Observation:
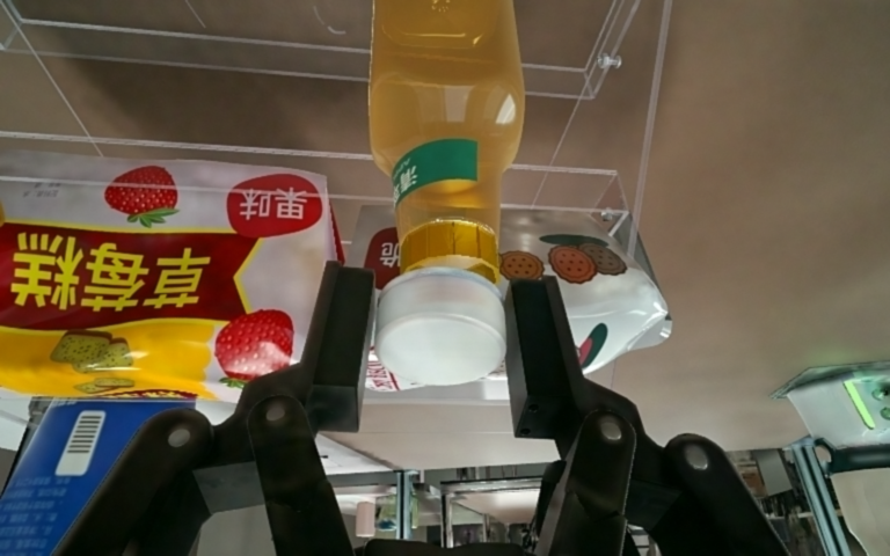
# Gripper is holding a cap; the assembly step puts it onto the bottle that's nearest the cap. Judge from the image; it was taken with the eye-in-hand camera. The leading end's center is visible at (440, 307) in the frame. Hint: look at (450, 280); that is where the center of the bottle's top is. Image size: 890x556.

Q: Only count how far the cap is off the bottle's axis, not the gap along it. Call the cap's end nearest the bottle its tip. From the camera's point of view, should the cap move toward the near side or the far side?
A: Toward the far side.

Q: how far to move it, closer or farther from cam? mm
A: farther, 5.4 mm

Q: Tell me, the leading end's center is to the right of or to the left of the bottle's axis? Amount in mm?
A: 3.4 mm left

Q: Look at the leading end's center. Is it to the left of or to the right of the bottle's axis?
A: left

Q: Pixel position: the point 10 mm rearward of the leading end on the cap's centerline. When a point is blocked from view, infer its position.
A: (440, 334)

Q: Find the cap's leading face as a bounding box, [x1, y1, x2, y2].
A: [377, 265, 504, 342]

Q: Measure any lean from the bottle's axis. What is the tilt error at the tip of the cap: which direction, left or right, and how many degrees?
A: Right, 2°

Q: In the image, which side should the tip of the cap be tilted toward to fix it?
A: Left

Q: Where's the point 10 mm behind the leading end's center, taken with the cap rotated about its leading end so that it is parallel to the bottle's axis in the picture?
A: (441, 337)

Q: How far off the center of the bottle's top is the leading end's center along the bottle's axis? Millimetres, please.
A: 12.3 mm

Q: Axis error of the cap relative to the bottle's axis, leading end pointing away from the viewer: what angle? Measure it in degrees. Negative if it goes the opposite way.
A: 12

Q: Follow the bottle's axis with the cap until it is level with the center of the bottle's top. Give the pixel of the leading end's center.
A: (439, 273)
